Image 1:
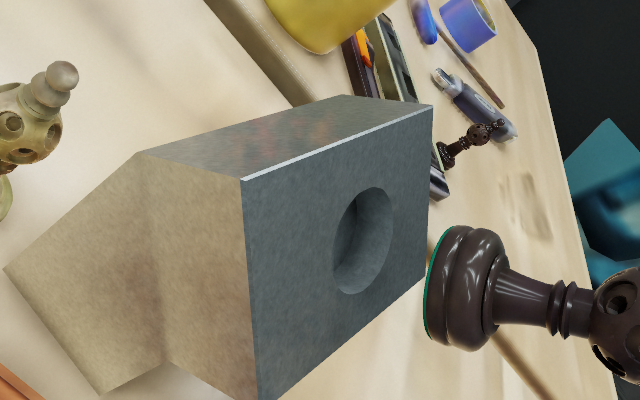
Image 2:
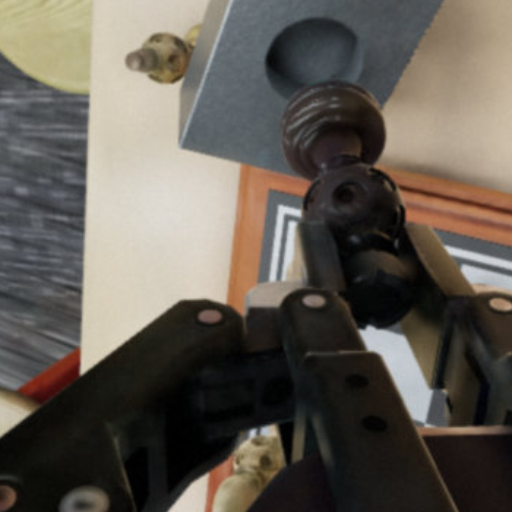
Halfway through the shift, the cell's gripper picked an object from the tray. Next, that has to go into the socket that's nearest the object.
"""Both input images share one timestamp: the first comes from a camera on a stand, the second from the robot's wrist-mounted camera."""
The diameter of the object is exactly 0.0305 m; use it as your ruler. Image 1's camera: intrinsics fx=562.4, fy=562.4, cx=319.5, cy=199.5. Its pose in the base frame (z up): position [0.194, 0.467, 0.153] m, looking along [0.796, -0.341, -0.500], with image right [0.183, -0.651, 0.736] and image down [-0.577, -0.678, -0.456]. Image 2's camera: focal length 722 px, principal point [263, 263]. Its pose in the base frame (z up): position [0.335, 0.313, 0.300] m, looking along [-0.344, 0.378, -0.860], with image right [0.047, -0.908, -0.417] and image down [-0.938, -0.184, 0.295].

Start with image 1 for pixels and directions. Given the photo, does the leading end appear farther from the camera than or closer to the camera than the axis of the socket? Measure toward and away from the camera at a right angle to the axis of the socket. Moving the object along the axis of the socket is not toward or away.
closer
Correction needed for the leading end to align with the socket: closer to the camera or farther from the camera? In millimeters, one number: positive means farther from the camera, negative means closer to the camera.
+1.3
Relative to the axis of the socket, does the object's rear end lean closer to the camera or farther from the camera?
farther
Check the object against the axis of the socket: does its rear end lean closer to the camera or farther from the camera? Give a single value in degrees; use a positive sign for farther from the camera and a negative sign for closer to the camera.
+3
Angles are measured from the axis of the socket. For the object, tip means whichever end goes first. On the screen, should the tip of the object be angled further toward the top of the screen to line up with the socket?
Yes
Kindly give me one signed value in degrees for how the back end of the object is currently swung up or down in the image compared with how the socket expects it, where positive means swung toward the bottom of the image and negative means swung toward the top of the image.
-5°
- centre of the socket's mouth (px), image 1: [364, 241]
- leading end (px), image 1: [445, 282]
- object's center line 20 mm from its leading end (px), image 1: [526, 300]
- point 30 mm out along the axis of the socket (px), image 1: [463, 270]
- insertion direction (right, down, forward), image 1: [-0.79, -0.21, 0.58]
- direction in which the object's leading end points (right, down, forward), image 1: [-0.84, -0.13, 0.53]
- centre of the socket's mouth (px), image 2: [314, 63]
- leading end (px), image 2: [329, 123]
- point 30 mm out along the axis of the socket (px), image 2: [326, 118]
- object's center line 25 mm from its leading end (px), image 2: [341, 169]
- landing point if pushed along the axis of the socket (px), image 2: [318, 74]
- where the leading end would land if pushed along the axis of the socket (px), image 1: [358, 254]
